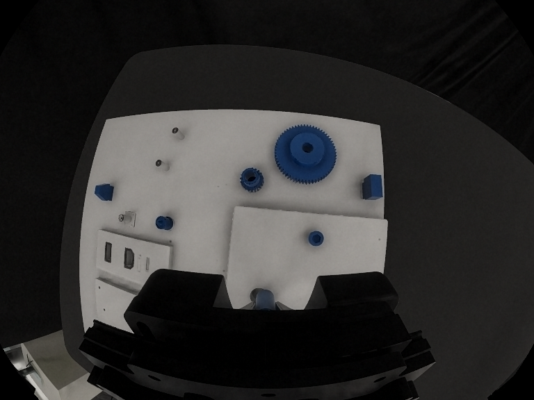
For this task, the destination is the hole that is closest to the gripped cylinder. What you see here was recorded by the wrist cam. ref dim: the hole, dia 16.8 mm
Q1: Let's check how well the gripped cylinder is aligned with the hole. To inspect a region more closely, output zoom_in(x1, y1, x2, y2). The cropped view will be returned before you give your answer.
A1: zoom_in(210, 240, 310, 340)
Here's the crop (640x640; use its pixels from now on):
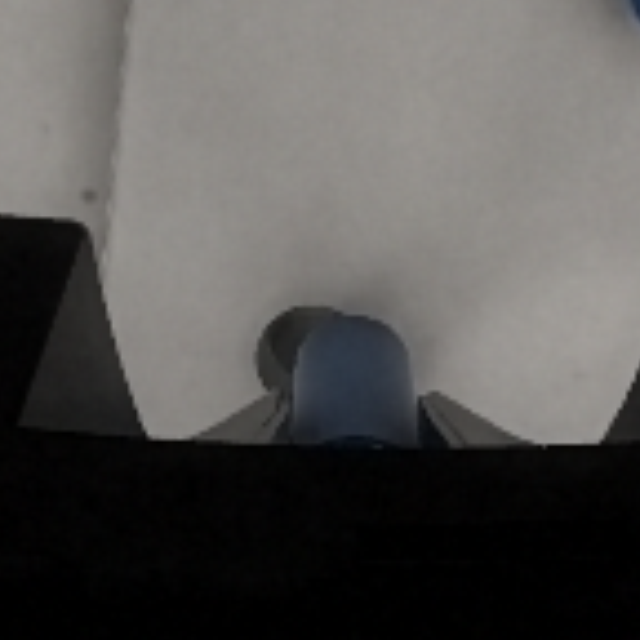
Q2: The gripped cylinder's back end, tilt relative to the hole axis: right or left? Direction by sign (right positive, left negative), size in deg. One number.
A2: 4
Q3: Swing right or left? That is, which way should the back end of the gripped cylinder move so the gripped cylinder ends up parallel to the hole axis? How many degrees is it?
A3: left, 4°
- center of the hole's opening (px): [314, 360]
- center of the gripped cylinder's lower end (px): [353, 367]
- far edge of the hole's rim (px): [300, 412]
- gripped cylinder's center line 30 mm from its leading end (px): [354, 440]
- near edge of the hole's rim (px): [328, 307]
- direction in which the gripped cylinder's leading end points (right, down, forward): [-0.01, 0.16, 0.99]
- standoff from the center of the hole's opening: 2 mm
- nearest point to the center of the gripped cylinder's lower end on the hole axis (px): [312, 364]
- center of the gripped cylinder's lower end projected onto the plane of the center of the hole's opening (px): [354, 363]
